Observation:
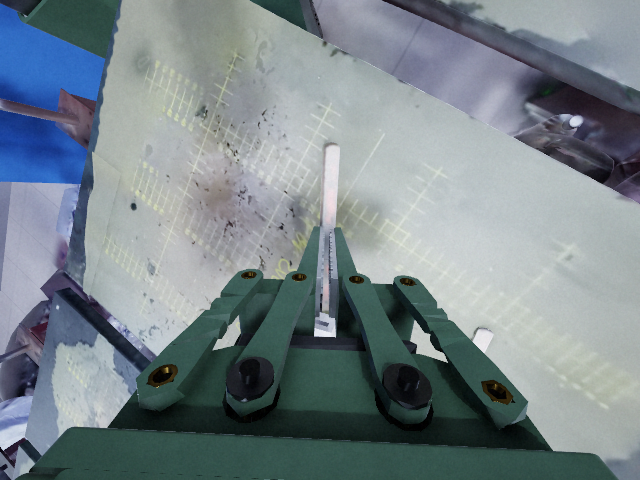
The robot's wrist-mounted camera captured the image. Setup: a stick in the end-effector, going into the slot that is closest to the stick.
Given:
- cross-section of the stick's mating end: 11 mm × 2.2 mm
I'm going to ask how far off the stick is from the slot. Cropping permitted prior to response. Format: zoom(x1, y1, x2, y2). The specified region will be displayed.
zoom(270, 260, 370, 360)
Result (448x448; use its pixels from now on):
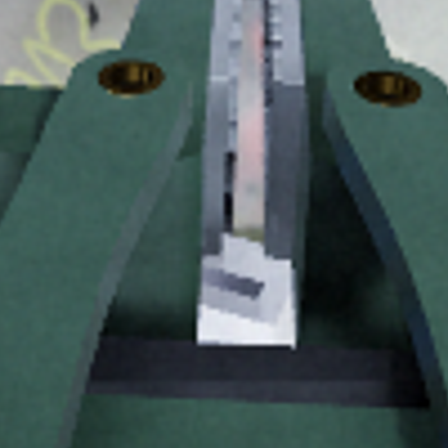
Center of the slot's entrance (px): (227, 281)
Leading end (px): (239, 227)
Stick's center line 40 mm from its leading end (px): (248, 28)
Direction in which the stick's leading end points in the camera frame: [-0.03, 0.92, 0.38]
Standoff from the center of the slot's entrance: 16 mm
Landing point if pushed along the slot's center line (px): (236, 298)
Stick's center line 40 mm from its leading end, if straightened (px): (246, 30)
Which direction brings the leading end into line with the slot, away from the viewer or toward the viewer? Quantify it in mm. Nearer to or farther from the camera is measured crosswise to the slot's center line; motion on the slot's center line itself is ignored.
Away, 4 mm
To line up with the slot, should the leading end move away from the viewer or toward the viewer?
Away
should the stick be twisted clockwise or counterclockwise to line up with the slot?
clockwise
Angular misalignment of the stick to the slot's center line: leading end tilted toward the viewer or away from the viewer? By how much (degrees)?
Toward, 1°
